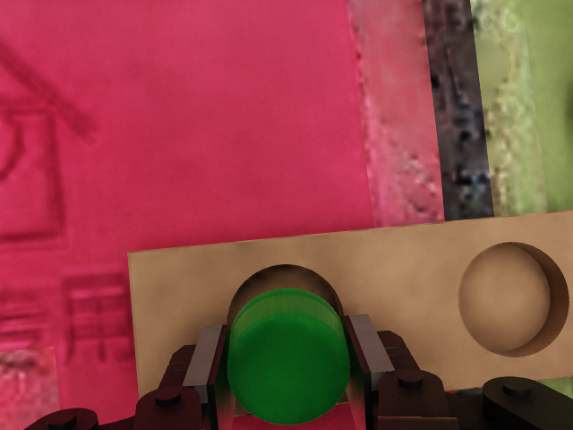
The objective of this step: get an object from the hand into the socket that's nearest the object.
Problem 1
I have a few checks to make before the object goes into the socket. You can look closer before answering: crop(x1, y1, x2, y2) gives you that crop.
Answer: crop(140, 140, 430, 430)
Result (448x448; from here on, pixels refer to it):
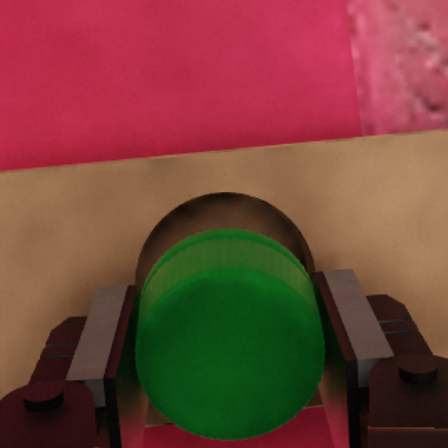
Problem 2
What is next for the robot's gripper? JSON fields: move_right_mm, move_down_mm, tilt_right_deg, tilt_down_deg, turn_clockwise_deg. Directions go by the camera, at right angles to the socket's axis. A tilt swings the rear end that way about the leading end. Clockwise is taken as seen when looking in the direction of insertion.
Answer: {"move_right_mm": 0.1, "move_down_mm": -3.8, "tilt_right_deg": 2, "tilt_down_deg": -18, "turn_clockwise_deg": 0}
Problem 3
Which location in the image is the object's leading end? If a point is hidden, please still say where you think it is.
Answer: x=227, y=309
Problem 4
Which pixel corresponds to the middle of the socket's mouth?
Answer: x=226, y=283
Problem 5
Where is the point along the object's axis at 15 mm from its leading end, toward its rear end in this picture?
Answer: x=230, y=352
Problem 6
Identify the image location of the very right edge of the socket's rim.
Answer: x=316, y=282
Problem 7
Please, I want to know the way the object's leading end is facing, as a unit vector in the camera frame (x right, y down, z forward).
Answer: [-0.02, -0.25, 0.97]
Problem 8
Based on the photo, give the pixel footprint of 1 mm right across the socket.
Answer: 5.6
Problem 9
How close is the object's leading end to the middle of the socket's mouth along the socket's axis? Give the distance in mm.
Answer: Can't tell exactly from nearly end-on: probably 0 to 10 mm. A side view would settle it.
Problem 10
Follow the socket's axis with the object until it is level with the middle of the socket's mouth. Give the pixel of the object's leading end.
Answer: x=225, y=304
